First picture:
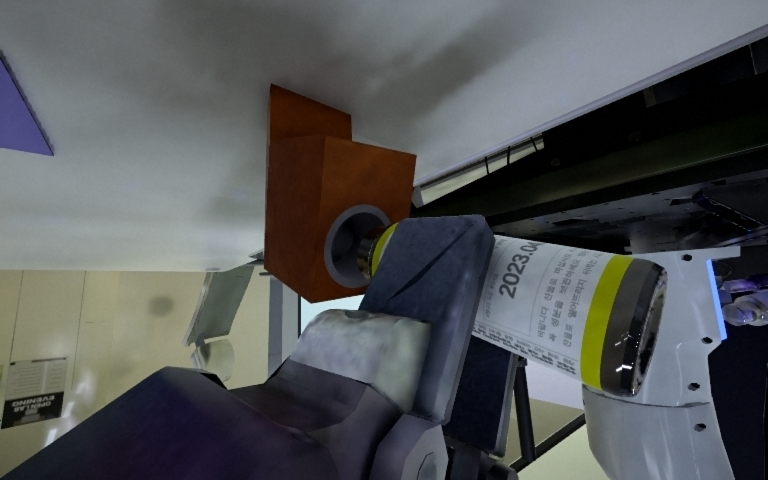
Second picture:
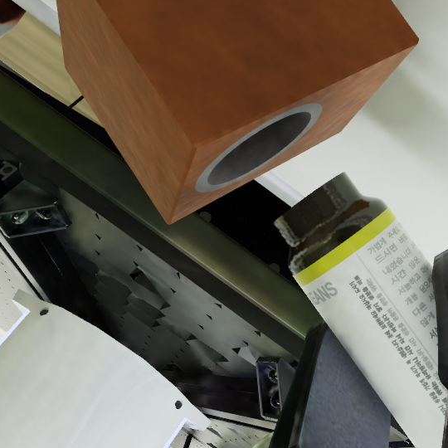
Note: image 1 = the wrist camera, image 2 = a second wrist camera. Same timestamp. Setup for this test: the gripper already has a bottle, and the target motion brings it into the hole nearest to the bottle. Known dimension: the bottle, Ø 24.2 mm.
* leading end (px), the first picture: (379, 253)
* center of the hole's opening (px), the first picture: (361, 247)
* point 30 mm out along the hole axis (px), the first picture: (420, 268)
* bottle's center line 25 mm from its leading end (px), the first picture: (438, 271)
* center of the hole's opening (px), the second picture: (260, 149)
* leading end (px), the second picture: (309, 197)
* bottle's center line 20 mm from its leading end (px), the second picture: (366, 276)
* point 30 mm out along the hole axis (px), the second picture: (339, 266)
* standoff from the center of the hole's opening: 14.7 mm
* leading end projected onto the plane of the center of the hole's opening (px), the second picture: (269, 139)
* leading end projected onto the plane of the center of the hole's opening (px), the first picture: (353, 244)

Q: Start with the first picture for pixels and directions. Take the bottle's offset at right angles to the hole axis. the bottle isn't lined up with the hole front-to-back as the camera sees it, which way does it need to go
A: back, away from the camera

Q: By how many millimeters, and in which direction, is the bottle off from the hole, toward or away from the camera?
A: 4.0 mm toward the camera

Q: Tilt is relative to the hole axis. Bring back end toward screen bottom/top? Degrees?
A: Toward screen bottom, 3°

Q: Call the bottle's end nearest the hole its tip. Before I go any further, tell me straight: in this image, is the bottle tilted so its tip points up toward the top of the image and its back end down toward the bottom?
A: No
